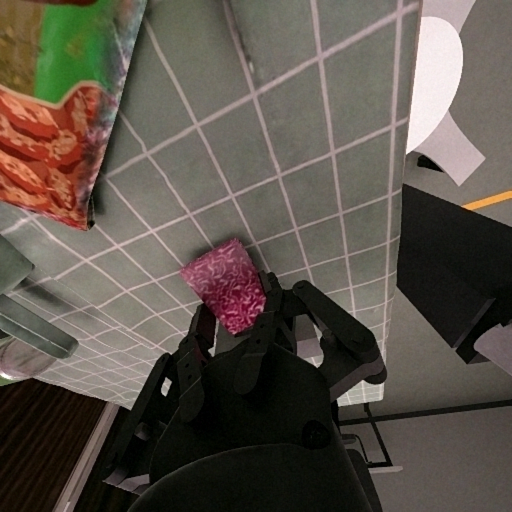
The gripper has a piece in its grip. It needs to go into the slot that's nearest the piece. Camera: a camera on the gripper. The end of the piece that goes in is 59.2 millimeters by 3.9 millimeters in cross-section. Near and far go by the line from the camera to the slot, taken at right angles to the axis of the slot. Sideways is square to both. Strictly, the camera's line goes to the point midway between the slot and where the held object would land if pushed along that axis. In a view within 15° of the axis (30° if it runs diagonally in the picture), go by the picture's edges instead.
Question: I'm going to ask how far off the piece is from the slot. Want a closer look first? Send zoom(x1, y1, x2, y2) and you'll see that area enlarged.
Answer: zoom(170, 220, 300, 350)
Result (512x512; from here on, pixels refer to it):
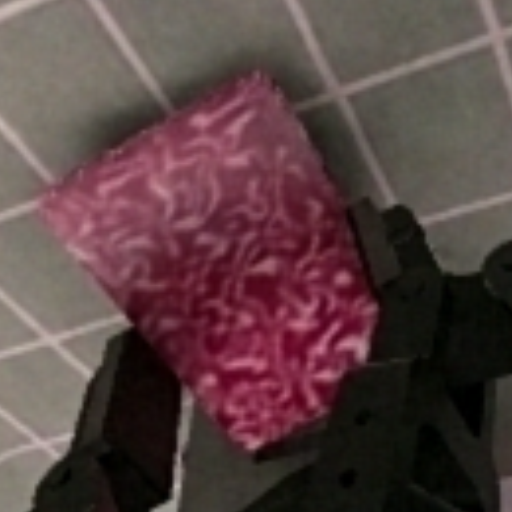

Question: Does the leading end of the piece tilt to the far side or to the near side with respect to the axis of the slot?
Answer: Near side

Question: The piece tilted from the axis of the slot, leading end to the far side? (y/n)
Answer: No

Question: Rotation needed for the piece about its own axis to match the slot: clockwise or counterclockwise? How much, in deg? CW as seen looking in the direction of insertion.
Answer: Clockwise, 12°

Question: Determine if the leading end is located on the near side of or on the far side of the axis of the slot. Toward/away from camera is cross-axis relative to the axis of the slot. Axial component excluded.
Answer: Far side

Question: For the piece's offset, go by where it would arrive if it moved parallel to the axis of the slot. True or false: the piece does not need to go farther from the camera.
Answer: True

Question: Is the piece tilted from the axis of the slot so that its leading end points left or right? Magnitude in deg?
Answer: Right, 1°

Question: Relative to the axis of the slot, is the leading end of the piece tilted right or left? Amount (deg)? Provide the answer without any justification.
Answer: Right, 1°

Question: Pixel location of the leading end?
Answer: (338, 400)

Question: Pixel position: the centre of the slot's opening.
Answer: (357, 430)

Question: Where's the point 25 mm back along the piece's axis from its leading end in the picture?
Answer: (291, 335)

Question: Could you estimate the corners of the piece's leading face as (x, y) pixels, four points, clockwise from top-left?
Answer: (250, 441), (428, 347), (432, 356), (250, 452)

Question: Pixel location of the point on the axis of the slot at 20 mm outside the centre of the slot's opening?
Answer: (330, 390)

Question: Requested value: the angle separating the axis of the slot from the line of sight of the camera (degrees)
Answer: 35°

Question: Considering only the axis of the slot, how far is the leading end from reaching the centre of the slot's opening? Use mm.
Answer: 7.3 mm

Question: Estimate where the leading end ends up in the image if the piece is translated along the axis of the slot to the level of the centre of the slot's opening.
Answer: (348, 414)
